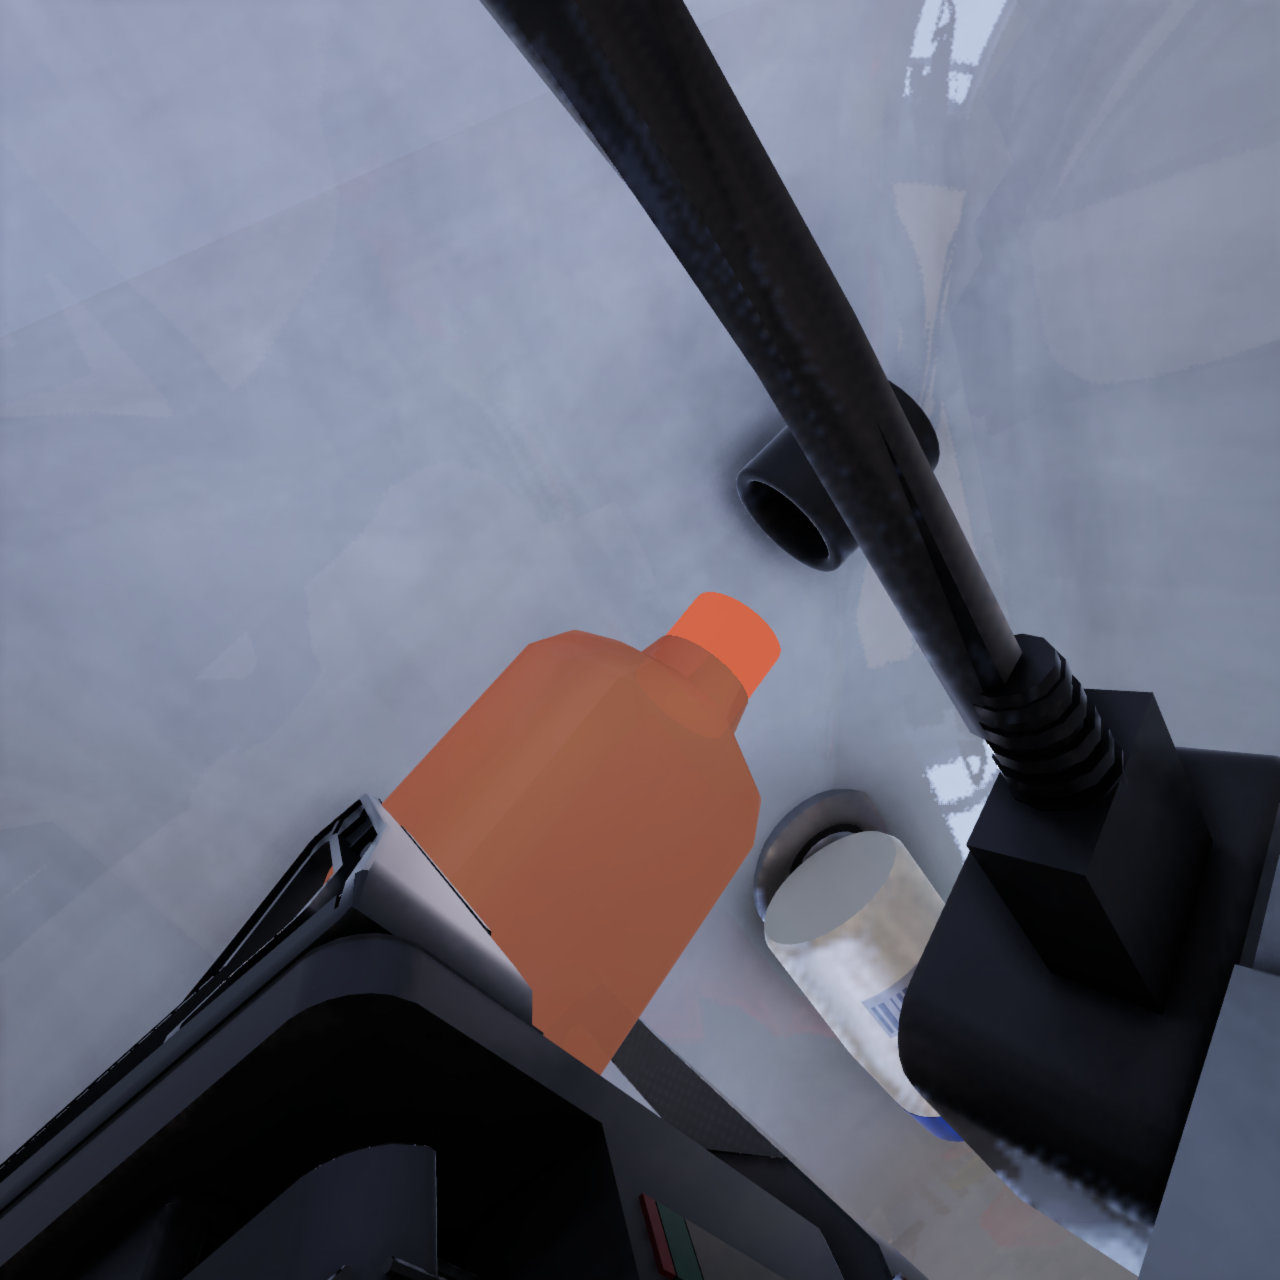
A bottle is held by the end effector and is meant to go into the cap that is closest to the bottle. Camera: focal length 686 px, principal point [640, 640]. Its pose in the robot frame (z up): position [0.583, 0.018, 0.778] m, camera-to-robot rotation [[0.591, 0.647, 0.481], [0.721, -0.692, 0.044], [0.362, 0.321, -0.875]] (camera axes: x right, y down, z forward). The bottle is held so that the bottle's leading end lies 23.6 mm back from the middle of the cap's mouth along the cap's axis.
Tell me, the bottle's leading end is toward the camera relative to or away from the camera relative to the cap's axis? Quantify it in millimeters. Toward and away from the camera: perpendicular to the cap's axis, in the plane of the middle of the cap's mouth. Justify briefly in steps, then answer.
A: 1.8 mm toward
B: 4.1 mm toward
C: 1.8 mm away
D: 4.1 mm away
Leading end at [737, 628], cap at [784, 524]
Gap along the axis ≈ 23.6 mm
Pushed straight in, it lands at [808, 556]
Its miss has a component of 6.1 px away from the camera
Scale that way ≈ 1.5 px/mm
Offset = 6.1 / 1.5 = 4.1 mm
Final answer: D

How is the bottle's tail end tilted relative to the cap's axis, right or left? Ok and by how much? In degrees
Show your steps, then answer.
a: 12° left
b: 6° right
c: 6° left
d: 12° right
Leading end at [737, 628]
50 mm back along its center line: [599, 803]
If it were straight, that would be at [580, 786]
The difference has a component of 23.1 px right
At about 4.74 px/mm, that's 23.1 / 4.74 = 4.9 mm
Its tail end leans asin(4.9 / 50) = 6° that way, so its leading end points left
Final answer: b

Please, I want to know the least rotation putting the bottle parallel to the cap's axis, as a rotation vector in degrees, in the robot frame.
[16, 0, 3]

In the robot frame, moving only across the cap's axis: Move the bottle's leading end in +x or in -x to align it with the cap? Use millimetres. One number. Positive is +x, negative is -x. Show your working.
Move right ≈ -9.0 mm, along [0.85, 0.02, 0.53]
Move away from the camera ≈ -4.1 mm, along [0.53, -0.03, -0.84]
x: -9.0 × 0.85 + -4.1 × 0.53 = -9.8 mm
Final answer: -9.8

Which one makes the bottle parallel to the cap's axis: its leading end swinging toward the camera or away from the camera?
toward

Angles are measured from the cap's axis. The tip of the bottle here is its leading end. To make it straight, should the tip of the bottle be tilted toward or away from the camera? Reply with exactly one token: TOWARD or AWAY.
TOWARD

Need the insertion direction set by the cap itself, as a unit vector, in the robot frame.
[0.00, 1.00, -0.04]
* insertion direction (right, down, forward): [0.71, -0.70, 0.08]
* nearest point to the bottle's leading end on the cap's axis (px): [711, 597]
